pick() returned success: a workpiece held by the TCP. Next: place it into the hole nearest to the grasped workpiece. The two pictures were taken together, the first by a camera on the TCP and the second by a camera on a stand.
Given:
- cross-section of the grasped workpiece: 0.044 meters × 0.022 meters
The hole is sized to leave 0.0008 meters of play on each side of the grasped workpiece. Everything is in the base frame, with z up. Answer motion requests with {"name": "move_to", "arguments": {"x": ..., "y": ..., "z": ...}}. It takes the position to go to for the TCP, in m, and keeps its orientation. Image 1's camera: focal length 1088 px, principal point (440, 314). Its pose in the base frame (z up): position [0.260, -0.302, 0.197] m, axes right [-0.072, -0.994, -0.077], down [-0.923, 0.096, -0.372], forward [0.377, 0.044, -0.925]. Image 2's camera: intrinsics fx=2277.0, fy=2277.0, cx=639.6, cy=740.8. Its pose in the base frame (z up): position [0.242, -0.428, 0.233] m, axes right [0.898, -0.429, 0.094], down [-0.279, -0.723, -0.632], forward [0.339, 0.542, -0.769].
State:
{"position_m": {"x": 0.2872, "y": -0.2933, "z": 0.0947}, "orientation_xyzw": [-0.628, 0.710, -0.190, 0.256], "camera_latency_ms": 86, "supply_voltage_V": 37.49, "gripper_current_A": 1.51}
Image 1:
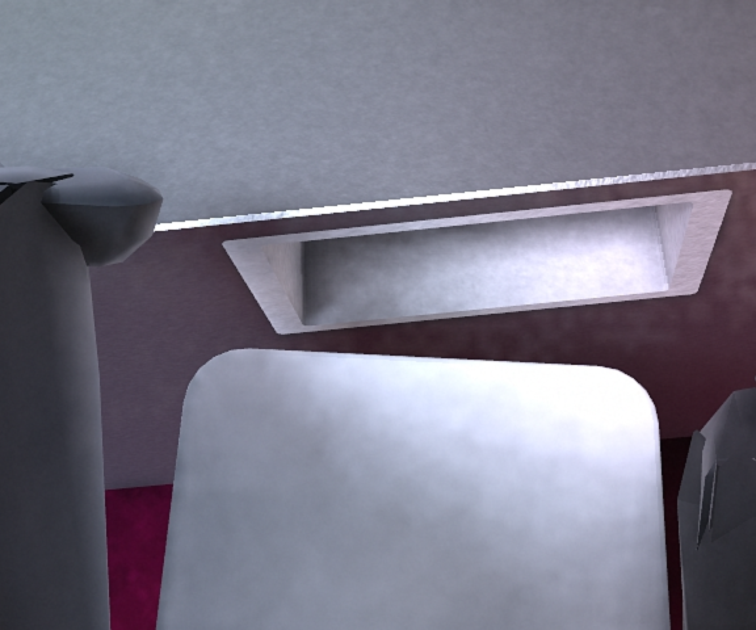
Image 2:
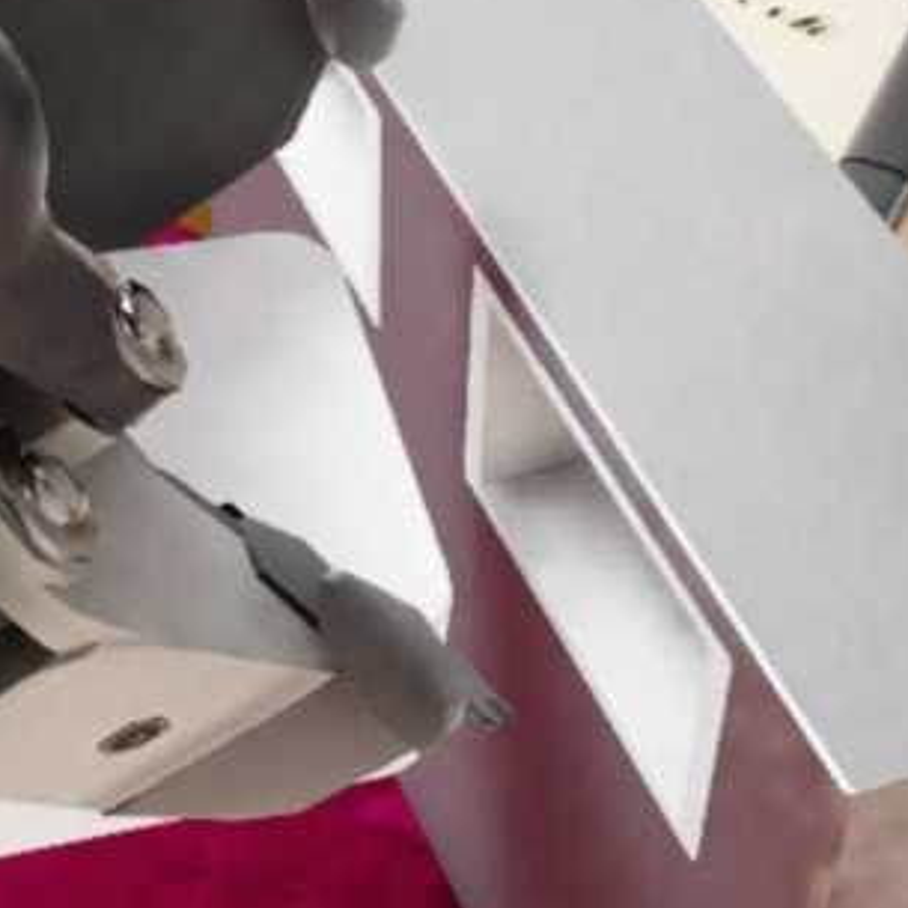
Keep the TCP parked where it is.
{"name": "move_to", "arguments": {"x": 0.2872, "y": -0.2933, "z": 0.0947}}
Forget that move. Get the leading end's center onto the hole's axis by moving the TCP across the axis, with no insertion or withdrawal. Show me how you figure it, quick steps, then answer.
Now at {"x": 0.2872, "y": -0.2933, "z": 0.0947}
Move by {"x": 0.0000, "y": -0.0074, "z": -0.0068}
x: 0.2872 + 0.0000 = 0.2872
y: -0.2933 - 0.0074 = -0.3007
z: 0.0947 - 0.0068 = 0.0879
Answer: {"name": "move_to", "arguments": {"x": 0.2872, "y": -0.3007, "z": 0.0879}}
